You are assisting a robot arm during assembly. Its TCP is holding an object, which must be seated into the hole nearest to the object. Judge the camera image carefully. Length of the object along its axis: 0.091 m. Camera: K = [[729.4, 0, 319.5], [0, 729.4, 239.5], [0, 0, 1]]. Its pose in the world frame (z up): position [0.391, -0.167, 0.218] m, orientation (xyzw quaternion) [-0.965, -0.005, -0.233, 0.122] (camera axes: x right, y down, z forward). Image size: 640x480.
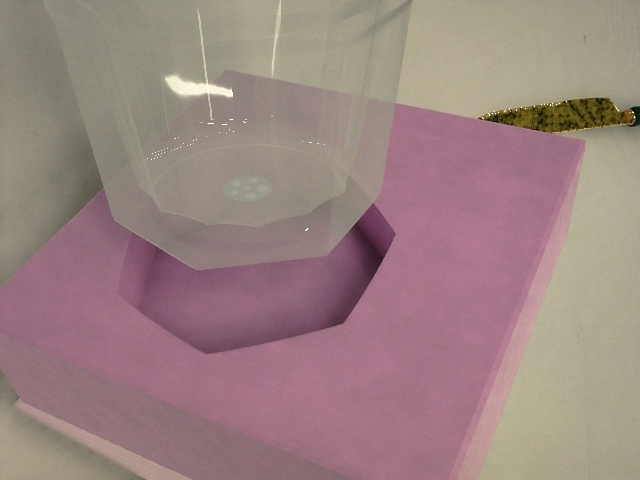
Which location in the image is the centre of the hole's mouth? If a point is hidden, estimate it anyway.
(254, 241)
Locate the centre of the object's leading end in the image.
(247, 193)
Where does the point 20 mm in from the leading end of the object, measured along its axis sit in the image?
(243, 121)
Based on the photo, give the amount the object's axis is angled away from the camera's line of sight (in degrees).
58
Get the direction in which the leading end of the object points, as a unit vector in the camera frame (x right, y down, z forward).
[-0.01, 0.81, 0.58]
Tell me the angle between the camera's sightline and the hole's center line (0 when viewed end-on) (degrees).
47
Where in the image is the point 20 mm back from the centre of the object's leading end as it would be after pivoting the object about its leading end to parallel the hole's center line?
(234, 128)
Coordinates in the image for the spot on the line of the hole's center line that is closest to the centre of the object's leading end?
(249, 218)
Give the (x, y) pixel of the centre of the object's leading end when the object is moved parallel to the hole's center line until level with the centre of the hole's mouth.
(252, 215)
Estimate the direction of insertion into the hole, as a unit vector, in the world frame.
[0.44, -0.53, -0.73]
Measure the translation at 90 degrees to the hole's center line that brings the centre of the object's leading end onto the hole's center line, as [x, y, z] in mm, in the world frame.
[-1.7, -8.2, 4.9]
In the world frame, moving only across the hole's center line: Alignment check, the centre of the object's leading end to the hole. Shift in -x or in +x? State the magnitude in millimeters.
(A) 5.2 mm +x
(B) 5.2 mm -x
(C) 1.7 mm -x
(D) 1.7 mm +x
C
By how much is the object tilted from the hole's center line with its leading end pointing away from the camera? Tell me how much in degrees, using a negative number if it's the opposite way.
-7
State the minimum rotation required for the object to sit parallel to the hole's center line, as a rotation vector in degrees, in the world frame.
[6, -4, 7]
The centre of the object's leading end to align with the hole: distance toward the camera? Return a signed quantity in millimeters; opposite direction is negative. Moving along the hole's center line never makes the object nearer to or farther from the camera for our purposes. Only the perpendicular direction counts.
9.6
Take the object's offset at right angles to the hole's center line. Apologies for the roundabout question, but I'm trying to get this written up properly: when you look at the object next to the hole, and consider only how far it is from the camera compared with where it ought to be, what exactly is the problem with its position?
It's too far from the camera
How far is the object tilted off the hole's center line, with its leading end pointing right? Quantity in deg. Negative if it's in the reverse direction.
-7
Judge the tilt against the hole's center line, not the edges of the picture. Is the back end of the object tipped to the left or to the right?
right
